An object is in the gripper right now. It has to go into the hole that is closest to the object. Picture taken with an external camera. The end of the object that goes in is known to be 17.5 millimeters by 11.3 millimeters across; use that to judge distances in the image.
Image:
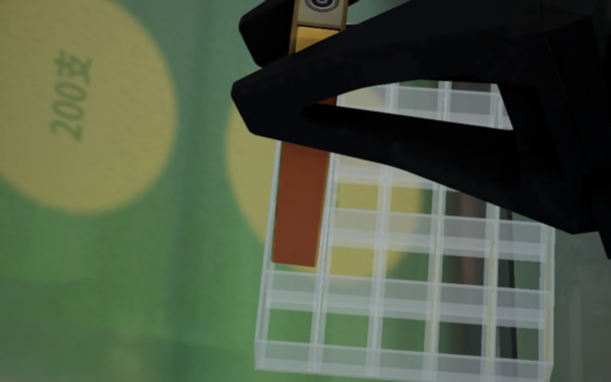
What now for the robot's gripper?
Swing the object's upper end 3 degrees left and 4 degrees toward the camera, pivoting on its leading end. Shift the object 0.6 mm away from the camera. Then slide it straight in.
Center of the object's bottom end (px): (296, 237)
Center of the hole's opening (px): (296, 238)
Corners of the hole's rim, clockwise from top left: (272, 206), (325, 209), (320, 272), (267, 269)
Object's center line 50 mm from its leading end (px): (310, 103)
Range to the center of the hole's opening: 47.6 cm
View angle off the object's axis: 37 degrees
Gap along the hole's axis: 1.5 mm
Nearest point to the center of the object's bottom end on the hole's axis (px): (296, 235)
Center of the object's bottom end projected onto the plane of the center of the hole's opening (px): (296, 240)
